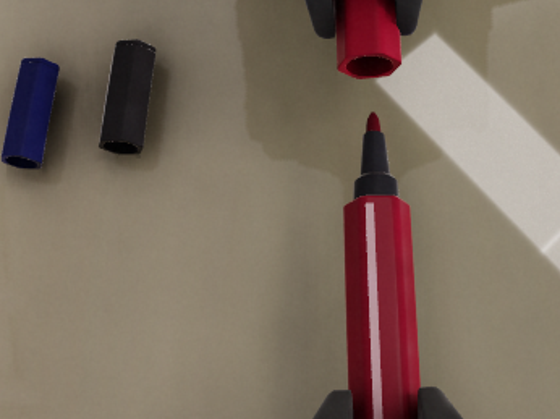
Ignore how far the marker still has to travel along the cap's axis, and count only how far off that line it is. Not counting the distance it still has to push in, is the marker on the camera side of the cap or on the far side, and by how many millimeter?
On the far side, 3 mm.

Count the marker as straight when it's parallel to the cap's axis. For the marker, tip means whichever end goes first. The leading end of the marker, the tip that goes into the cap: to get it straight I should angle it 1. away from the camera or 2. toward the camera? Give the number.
2

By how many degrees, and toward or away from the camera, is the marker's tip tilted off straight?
6 degrees, away from the camera.

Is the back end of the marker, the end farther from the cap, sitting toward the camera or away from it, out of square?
Toward the camera
